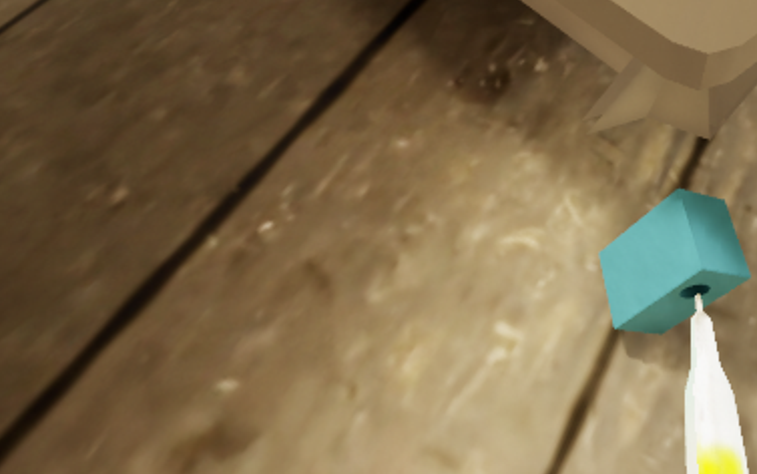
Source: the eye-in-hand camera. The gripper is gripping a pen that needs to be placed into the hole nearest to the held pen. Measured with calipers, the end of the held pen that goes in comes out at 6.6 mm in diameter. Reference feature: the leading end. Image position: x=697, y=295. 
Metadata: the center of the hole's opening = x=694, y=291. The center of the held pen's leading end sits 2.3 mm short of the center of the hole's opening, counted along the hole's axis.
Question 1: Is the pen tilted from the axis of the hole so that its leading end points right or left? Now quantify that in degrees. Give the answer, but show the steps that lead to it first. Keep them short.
Leading end at x=697, y=295
30 mm back along its center line: x=709, y=398
If it were straight, that would be at x=727, y=396
The difference has a component of 17.4 px left
At about 3.63 px/mm, that's 17.4 / 3.63 = 4.8 mm
Its rear end leans asin(4.8 / 30) = 9° that way, so its leading end points right
So: right, 9°

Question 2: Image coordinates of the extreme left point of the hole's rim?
x=679, y=295

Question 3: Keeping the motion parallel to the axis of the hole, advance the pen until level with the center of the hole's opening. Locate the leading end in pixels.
x=695, y=288
